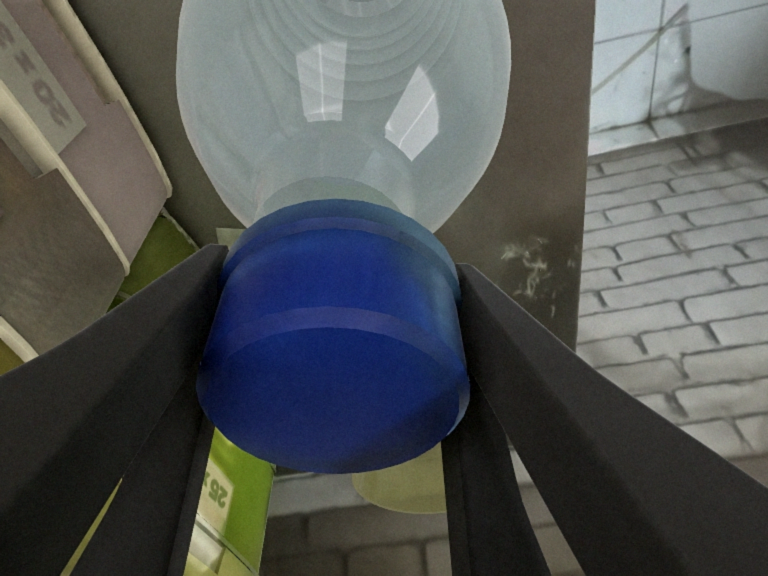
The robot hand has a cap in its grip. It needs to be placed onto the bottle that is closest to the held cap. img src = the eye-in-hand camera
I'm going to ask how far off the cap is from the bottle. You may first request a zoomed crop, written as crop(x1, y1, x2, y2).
crop(150, 100, 580, 530)
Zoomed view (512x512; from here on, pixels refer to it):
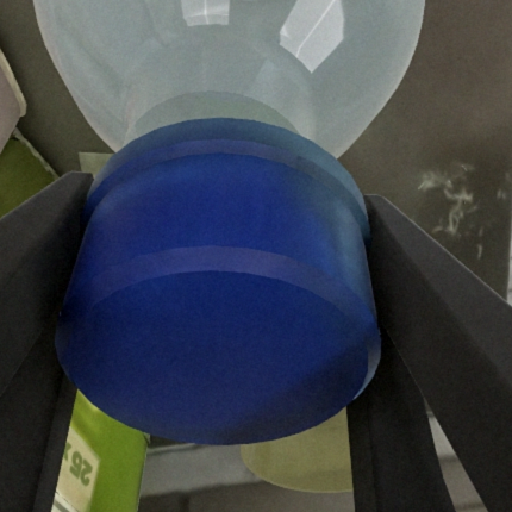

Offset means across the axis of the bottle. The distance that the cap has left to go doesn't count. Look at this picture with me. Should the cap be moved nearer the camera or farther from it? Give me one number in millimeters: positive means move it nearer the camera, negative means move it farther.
+1.7 mm

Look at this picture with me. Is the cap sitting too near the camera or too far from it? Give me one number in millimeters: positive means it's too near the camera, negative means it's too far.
-1.7 mm
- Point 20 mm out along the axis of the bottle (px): [207, 283]
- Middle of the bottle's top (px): [216, 175]
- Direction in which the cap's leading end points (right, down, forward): [-0.02, -0.68, 0.74]
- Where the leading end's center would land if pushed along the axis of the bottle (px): [230, 186]
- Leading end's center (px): [227, 236]
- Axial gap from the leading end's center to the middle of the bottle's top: 10.3 mm
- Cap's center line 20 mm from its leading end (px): [219, 372]
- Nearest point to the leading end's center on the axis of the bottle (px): [212, 225]
